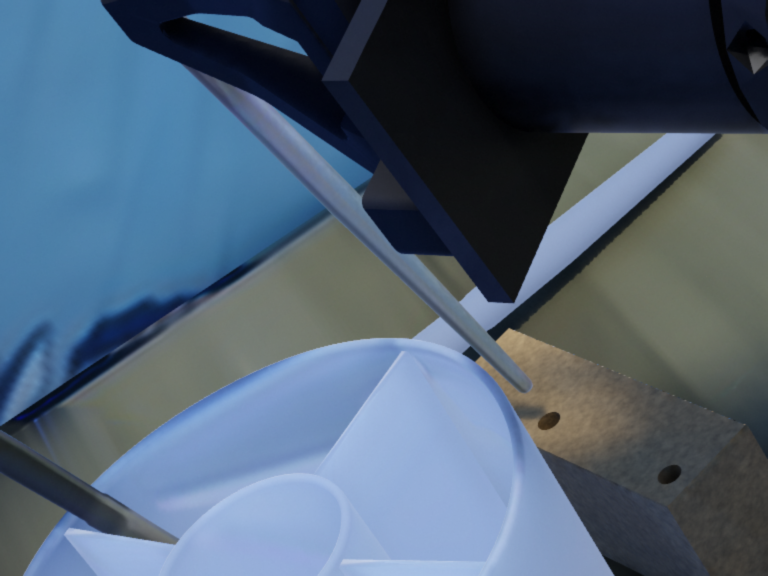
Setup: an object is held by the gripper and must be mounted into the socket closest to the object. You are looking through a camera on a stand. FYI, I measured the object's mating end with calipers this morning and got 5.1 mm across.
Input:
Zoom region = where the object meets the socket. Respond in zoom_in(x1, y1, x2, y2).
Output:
zoom_in(440, 290, 640, 490)
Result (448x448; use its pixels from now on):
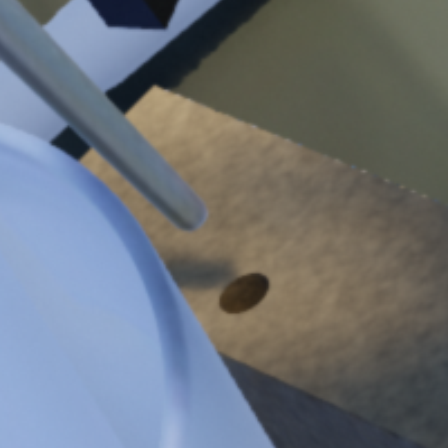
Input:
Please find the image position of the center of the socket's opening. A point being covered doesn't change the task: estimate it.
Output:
[244, 293]
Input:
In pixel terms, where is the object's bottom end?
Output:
[198, 222]
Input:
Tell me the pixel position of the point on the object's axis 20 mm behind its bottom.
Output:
[87, 110]
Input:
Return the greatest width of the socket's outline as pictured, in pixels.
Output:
56 px
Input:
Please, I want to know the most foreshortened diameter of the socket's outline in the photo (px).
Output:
33 px
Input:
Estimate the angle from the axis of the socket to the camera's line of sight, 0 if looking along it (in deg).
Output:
54°
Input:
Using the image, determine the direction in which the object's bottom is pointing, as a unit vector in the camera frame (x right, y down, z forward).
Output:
[0.59, 0.59, 0.54]
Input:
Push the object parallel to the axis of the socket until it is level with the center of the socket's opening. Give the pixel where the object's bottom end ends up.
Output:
[237, 283]
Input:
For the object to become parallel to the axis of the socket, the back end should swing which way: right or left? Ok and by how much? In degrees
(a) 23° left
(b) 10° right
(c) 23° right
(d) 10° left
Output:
b
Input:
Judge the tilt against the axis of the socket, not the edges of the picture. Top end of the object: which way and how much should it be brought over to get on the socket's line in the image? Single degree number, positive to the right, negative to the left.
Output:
10°
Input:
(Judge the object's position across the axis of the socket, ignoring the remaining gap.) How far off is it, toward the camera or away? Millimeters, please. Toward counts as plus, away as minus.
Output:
-2.2 mm
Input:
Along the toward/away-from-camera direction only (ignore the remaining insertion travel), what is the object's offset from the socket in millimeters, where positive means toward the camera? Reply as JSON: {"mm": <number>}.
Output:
{"mm": -2.2}
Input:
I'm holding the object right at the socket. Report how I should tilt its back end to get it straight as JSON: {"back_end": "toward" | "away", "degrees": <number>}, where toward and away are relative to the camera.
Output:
{"back_end": "away", "degrees": 2}
